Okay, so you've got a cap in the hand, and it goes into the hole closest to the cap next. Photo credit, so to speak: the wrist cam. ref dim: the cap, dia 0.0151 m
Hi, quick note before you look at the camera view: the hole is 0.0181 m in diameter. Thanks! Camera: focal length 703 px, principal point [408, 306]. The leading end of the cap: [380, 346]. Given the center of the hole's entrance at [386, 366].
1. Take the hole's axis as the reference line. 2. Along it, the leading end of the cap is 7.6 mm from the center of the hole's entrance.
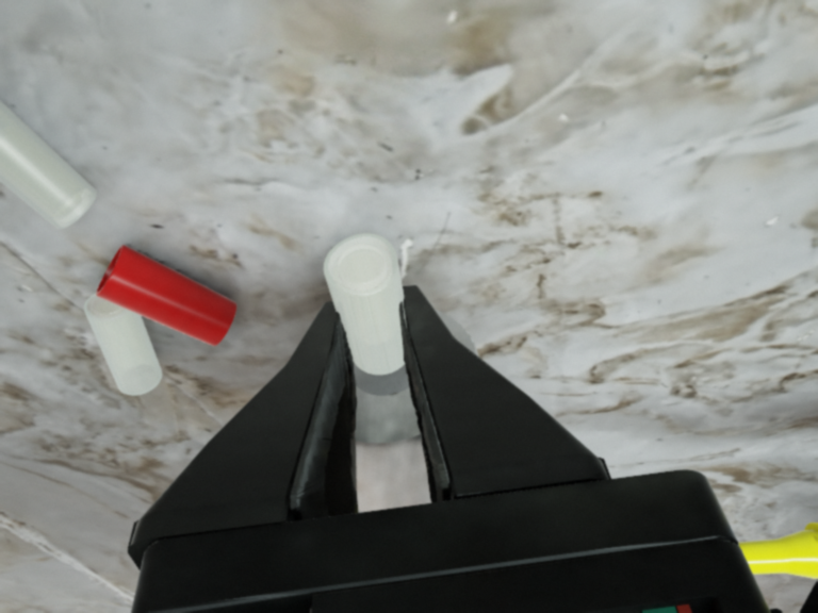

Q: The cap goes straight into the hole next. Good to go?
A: Not yet. Swing the cap's tail end 16° away from the camera, pivoting on its leading end. Then slide it straight in.
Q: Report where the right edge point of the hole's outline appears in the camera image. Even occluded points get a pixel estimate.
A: [422, 358]
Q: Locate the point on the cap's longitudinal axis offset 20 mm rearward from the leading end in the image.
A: [371, 305]
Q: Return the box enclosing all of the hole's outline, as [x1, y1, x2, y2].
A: [350, 339, 422, 395]
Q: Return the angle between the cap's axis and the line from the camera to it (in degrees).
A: 27°
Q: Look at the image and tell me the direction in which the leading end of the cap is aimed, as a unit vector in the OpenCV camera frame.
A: [0.07, 0.50, 0.86]
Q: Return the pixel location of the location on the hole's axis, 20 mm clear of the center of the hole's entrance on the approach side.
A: [373, 310]
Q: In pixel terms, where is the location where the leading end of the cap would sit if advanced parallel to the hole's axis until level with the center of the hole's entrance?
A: [385, 367]
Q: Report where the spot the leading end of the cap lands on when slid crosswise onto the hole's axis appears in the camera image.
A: [381, 346]
